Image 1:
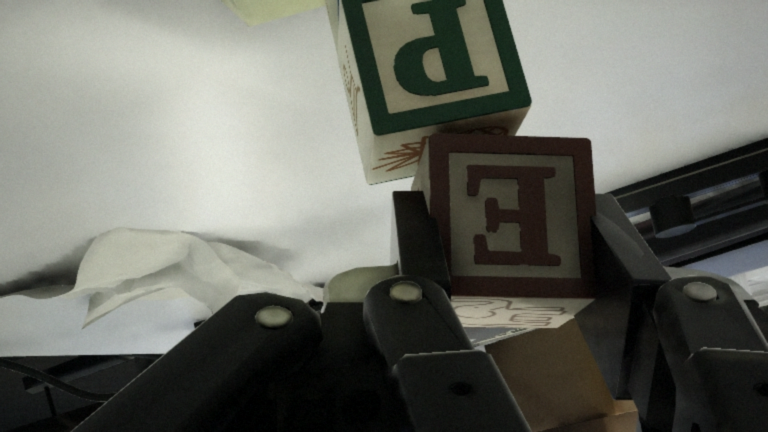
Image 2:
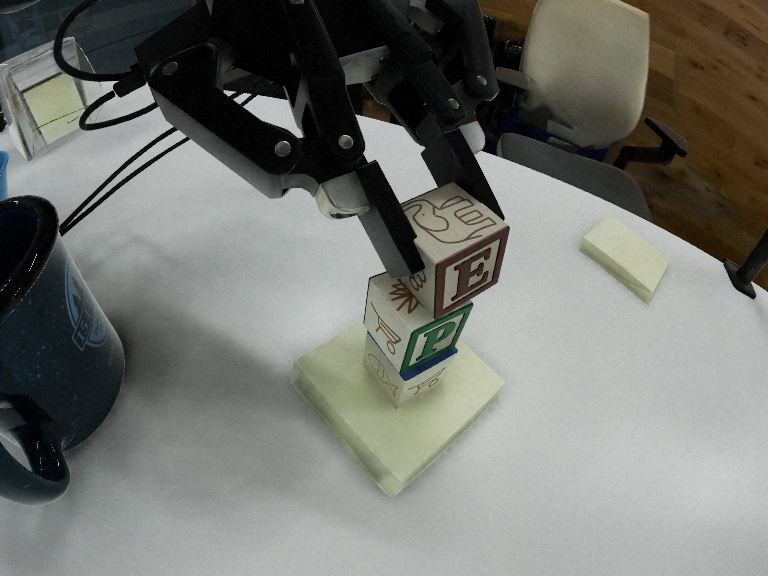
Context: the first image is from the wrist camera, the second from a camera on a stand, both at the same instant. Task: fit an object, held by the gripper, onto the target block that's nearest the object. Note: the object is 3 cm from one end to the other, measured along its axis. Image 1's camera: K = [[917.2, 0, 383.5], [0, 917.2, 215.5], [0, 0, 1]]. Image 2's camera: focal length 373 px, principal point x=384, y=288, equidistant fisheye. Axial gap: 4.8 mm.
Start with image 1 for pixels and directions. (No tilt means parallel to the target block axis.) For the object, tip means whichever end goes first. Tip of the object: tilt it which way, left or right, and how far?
12° to the left

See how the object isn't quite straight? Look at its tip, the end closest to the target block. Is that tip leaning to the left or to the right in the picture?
Right

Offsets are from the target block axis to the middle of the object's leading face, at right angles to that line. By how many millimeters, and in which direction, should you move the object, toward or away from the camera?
2.7 mm toward the camera

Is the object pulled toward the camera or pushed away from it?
pushed

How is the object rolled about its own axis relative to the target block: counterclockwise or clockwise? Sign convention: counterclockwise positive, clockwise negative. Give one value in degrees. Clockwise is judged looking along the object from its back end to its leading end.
-2

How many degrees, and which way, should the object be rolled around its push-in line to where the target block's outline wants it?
2° counterclockwise.

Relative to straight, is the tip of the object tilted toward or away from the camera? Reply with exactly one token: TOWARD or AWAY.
AWAY

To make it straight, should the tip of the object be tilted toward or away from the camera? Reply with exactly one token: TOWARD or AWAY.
TOWARD
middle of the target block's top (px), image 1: x=444, y=148
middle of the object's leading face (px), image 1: x=494, y=163
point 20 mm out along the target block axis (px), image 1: x=470, y=246
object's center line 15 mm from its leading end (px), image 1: x=497, y=238
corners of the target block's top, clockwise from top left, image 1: x=373, y=135, x=534, y=104, x=504, y=159, x=366, y=187
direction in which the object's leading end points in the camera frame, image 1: [0.00, -0.96, 0.30]
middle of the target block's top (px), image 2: x=422, y=290
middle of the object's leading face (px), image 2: x=443, y=275
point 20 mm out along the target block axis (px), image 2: x=432, y=250
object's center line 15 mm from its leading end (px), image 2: x=445, y=248
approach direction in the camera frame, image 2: [-0.12, 0.68, 0.72]
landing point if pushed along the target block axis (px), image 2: x=441, y=283
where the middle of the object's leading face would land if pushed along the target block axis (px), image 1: x=488, y=141

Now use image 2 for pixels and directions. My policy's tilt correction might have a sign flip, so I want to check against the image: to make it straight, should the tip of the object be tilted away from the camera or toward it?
The tip should be tilted toward the camera.

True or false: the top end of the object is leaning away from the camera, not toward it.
False
